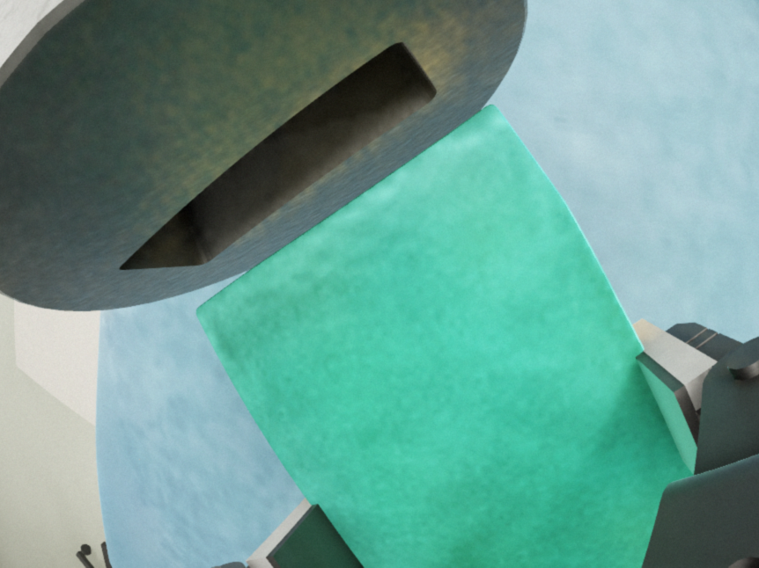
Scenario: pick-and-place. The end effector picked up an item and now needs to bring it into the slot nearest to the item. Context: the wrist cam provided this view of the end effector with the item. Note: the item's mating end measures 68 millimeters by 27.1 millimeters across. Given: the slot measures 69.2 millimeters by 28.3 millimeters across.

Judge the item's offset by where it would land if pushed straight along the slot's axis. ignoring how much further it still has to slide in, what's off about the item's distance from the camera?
it's too far
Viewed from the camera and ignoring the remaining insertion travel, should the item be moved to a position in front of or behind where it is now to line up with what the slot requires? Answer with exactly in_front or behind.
in_front
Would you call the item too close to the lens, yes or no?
No
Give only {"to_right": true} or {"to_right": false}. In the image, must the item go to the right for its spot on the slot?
{"to_right": false}
